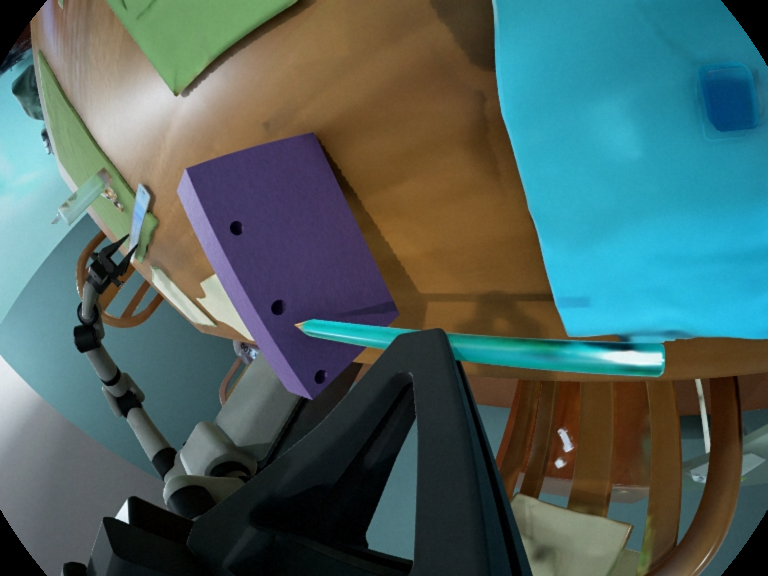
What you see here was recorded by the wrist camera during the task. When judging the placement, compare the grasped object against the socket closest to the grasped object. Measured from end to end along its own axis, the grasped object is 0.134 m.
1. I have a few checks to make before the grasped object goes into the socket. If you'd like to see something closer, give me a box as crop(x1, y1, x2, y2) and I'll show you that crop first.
crop(240, 300, 340, 400)
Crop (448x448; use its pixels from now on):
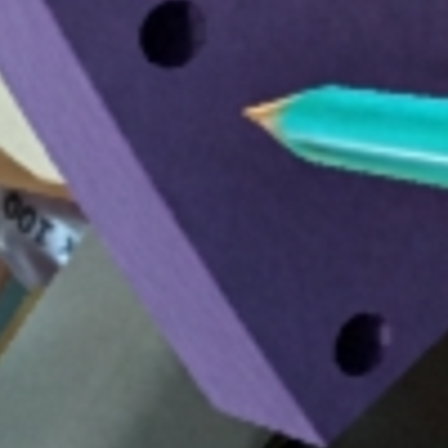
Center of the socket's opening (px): (173, 33)
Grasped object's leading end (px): (246, 111)
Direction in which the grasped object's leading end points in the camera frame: [-0.74, 0.01, 0.68]
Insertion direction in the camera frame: [-0.71, 0.11, 0.70]
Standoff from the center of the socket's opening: 9 mm
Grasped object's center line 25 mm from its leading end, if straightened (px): (383, 108)
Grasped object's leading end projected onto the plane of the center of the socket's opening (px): (206, 112)
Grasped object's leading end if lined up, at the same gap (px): (212, 28)
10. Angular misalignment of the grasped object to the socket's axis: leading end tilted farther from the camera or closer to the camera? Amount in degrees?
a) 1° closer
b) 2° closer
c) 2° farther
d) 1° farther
b
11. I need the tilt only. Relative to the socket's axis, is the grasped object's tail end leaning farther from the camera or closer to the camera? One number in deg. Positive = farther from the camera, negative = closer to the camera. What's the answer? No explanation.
2
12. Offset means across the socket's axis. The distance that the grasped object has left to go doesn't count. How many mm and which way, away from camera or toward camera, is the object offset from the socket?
3 mm away from the camera.
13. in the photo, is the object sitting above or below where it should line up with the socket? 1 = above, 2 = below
2
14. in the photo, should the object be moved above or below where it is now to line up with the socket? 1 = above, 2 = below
1
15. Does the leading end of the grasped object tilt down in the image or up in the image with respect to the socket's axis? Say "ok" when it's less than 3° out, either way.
Up
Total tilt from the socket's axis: 6°
